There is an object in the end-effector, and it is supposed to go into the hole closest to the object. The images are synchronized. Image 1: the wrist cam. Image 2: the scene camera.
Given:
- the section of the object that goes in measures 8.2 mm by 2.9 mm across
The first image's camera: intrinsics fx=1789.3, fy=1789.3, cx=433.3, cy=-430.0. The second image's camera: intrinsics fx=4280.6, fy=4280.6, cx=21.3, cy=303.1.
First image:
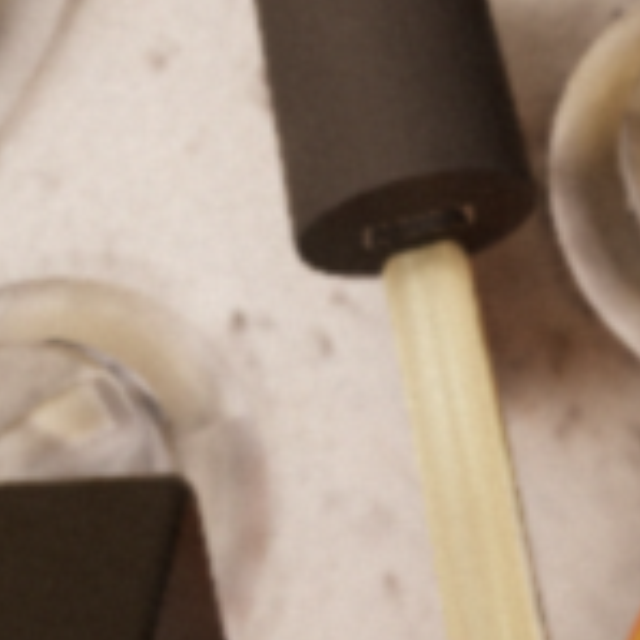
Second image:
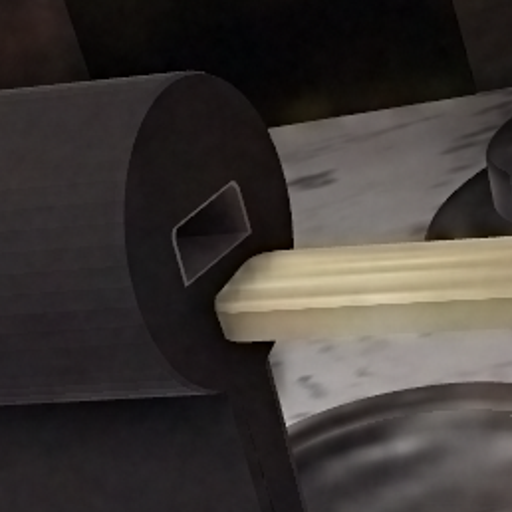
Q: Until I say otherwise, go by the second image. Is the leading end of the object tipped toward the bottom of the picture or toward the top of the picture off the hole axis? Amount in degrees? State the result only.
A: 1° up

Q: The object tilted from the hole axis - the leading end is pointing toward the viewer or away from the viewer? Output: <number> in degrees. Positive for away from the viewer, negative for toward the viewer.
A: 1

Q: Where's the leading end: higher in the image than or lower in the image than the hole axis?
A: lower

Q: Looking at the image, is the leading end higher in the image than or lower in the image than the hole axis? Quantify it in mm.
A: 4.7 mm lower

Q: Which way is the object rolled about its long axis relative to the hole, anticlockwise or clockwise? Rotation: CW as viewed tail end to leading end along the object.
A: anticlockwise

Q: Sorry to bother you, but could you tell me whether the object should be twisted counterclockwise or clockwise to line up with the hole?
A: Clockwise

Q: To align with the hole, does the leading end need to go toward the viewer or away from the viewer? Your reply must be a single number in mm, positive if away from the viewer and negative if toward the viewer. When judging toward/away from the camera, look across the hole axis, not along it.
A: -1.8

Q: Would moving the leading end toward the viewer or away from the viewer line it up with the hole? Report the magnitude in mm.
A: 1.8 mm toward
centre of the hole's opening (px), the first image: (418, 226)
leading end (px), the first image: (423, 253)
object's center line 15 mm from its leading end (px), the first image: (456, 419)
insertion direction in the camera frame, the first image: [-0.21, -0.73, 0.65]
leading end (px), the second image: (237, 295)
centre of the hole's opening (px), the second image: (211, 231)
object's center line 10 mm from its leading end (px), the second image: (358, 289)
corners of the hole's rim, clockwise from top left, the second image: (173, 231), (234, 181), (248, 232), (187, 283)
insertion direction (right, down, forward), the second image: [-0.82, 0.06, 0.57]
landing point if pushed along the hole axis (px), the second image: (229, 296)
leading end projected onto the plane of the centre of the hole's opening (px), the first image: (422, 246)

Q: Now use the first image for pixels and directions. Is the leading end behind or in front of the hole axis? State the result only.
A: behind

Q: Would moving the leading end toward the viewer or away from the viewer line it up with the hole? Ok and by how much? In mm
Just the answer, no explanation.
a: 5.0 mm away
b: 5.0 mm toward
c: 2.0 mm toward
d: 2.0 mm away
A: b
